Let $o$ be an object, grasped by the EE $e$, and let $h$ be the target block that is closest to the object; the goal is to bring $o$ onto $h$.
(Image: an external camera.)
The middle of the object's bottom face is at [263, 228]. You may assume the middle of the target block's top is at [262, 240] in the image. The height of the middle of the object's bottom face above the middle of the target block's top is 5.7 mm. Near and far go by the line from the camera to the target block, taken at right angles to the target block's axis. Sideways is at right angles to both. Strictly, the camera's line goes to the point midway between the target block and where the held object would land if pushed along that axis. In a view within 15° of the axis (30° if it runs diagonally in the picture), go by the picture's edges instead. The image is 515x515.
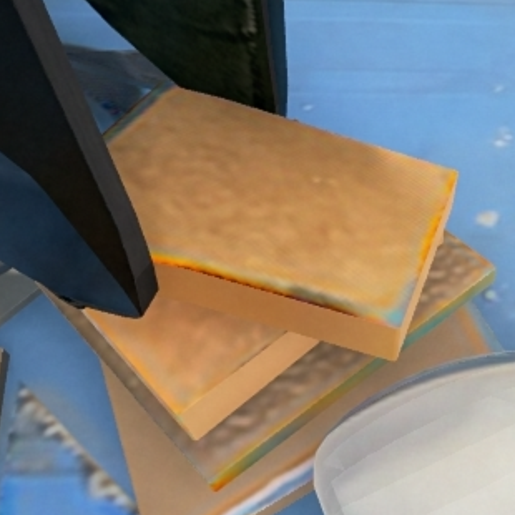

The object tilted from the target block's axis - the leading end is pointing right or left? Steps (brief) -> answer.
Leading end at [263, 228]
10 mm back along its center line: [257, 180]
If it were straight, that would be at [250, 183]
The difference has a component of 7.8 px right
At about 7.09 px/mm, that's 7.8 / 7.09 = 1.1 mm
Its upper end leans asin(1.1 / 10) = 6° that way, so its leading end points left
=> left
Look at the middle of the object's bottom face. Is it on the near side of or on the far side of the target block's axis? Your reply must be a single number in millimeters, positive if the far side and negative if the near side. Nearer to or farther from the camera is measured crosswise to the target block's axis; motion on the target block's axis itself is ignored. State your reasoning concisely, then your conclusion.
Leading end at [263, 228], target block at [262, 240]
Gap along the axis ≈ 5.7 mm
Pushed straight on, it lands at [269, 251]
Its miss has a component of 12.2 px to the near side
Scale that way ≈ 4.53 px/mm
Offset = 12.2 / 4.53 = 2.7 mm
=> -2.7
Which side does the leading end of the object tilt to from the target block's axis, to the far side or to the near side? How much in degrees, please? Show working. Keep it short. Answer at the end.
Leading end at [263, 228]
10 mm back along its center line: [257, 180]
If it were straight, that would be at [250, 183]
The difference has a component of 1.4 px to the far side
At about 4.75 px/mm, that's 1.4 / 4.75 = 0.3 mm
Its upper end leans asin(0.3 / 10) = 2° that way, so its leading end points to the near side
=> 2° to the near side
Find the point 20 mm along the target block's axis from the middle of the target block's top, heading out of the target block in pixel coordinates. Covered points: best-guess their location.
[236, 150]
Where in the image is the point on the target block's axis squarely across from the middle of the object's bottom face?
[255, 217]
